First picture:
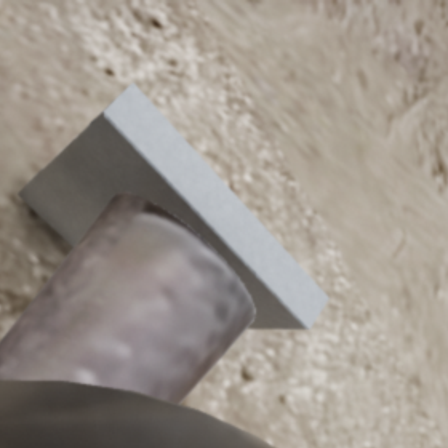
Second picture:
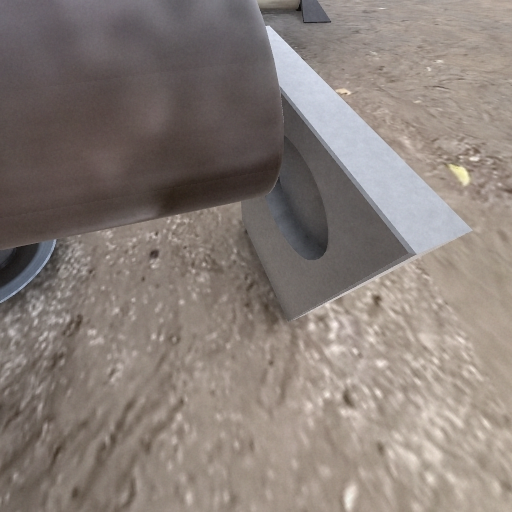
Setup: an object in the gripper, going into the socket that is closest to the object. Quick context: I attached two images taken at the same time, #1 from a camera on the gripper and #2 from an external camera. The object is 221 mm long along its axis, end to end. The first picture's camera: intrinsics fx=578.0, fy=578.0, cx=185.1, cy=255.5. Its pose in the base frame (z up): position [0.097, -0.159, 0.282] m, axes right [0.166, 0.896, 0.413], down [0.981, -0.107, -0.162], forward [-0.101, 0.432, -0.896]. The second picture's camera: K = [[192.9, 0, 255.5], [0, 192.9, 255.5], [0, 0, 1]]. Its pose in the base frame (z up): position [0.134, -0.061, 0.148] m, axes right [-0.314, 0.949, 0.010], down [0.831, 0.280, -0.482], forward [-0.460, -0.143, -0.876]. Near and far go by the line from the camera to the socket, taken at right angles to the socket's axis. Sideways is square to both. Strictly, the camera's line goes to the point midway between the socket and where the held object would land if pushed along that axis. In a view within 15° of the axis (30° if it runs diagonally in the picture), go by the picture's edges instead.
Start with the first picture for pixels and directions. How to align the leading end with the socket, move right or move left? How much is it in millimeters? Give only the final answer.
left, 0.2 mm
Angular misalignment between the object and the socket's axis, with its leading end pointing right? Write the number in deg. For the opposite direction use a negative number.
1
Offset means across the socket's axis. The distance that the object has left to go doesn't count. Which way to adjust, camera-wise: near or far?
Far.
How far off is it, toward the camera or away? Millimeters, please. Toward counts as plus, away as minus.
+33.7 mm
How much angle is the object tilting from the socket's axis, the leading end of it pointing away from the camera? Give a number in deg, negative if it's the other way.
-1
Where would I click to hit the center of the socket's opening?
(185, 255)
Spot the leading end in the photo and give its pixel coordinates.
(183, 258)
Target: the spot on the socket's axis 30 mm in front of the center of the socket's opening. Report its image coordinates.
(135, 317)
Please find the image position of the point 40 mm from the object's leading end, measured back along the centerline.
(99, 362)
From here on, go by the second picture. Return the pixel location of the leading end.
(235, 96)
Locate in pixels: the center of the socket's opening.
(284, 196)
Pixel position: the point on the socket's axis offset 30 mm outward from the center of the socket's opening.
(212, 218)
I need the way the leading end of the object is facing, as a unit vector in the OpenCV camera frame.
[0.93, -0.33, 0.18]
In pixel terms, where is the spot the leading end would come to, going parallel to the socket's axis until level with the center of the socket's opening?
(289, 87)
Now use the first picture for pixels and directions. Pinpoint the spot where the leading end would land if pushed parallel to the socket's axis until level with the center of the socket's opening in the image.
(212, 222)
